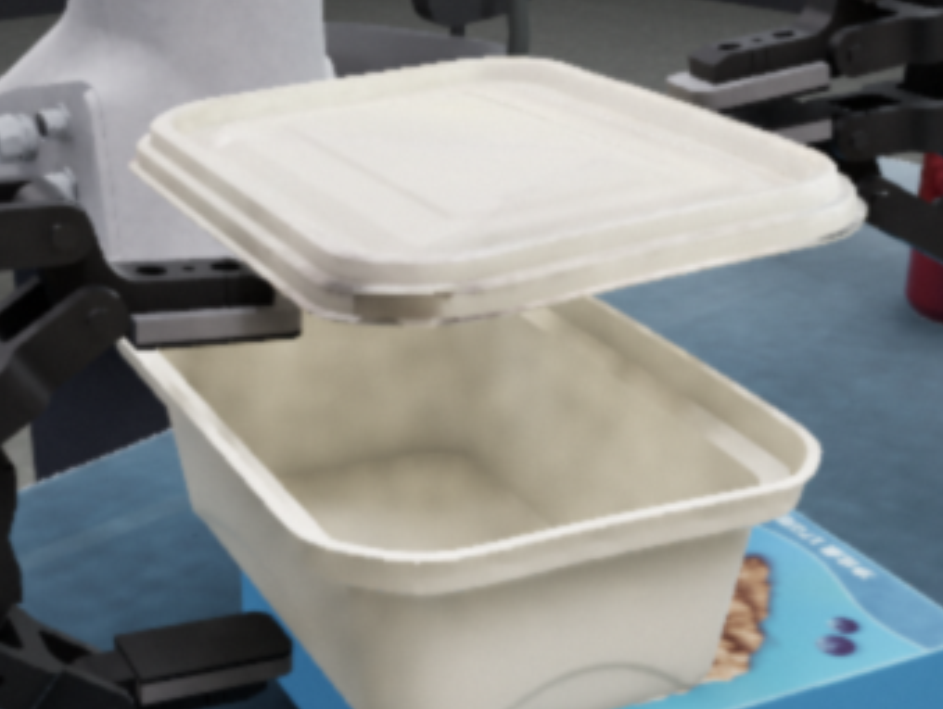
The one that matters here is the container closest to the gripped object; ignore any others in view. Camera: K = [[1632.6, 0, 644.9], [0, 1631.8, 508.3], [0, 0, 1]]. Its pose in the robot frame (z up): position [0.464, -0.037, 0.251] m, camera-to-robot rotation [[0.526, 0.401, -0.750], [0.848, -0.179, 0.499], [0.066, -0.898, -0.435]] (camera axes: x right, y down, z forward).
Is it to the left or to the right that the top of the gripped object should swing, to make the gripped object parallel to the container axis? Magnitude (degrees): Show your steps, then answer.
Bottom at x=470, y=184
10 mm back along its center line: x=466, y=143
If it were straight, that would be at x=471, y=143
The difference has a component of 4.7 px to the left
At about 4.21 px/mm, that's 4.7 / 4.21 = 1.1 mm
Its top leans asin(1.1 / 10) = 6° that way, so its bottom points to the right
=> right, 6 deg

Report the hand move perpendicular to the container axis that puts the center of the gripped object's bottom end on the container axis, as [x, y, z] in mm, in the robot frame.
[17.2, -16.2, 0.0]

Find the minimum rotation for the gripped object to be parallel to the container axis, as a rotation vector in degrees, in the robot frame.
[-6, 3, 0]

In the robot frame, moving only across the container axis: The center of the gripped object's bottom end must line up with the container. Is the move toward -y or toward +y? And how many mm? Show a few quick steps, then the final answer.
Move to the right ≈ -7.0 mm, along [0.44, 0.90, 0.00]
Move further from the camera ≈ -22.5 mm, along [-0.90, 0.44, 0.00]
y: -7.0 × 0.9 + -22.5 × 0.44 = -16.2 mm
=> -y, 16.2 mm

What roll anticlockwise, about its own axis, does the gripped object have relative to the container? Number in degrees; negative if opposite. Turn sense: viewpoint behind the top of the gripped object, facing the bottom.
-2

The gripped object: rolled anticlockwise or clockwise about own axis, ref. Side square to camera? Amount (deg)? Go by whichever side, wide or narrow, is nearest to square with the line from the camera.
anticlockwise, 23 deg

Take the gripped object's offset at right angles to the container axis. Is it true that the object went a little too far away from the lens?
Yes

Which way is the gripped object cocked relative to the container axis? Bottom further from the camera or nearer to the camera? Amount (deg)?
0 deg

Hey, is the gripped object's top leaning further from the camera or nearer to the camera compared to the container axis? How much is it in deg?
0 deg

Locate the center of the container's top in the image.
x=438, y=367

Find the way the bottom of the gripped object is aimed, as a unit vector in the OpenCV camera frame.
[0.04, 0.89, 0.45]

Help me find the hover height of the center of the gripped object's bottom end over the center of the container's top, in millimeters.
38.9 mm

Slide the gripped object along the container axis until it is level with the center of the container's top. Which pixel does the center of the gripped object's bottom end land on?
x=467, y=336

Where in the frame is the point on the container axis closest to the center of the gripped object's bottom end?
x=440, y=208
